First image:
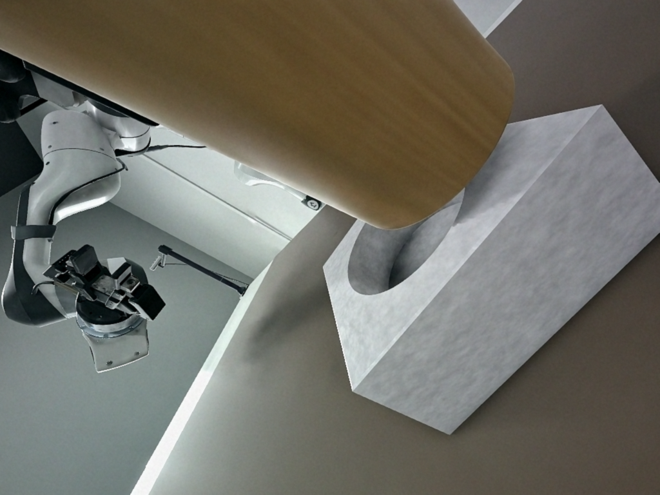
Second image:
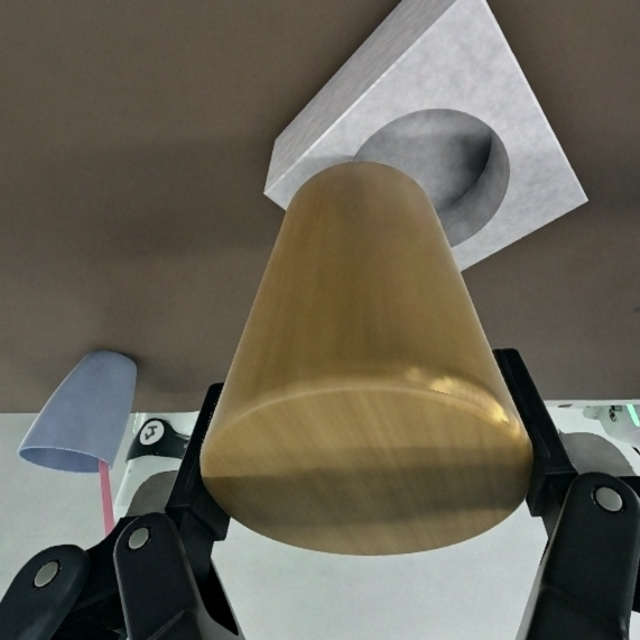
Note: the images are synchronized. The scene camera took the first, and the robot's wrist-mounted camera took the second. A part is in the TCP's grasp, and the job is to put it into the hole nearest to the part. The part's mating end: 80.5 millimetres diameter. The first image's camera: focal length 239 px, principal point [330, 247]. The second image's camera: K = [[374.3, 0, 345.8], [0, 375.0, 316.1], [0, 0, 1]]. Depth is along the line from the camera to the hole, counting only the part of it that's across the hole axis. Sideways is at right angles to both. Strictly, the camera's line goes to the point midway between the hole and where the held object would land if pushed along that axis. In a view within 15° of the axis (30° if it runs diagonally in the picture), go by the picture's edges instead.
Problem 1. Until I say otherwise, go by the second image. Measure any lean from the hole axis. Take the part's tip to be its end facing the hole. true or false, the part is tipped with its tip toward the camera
false

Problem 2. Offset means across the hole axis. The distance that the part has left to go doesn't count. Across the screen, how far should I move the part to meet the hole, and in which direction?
35.8 mm to the right

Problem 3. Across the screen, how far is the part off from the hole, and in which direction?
35.8 mm to the left

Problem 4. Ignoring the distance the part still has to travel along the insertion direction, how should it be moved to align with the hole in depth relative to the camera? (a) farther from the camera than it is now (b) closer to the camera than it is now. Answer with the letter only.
b

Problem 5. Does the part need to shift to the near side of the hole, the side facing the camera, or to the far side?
near

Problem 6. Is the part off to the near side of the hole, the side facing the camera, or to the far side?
far
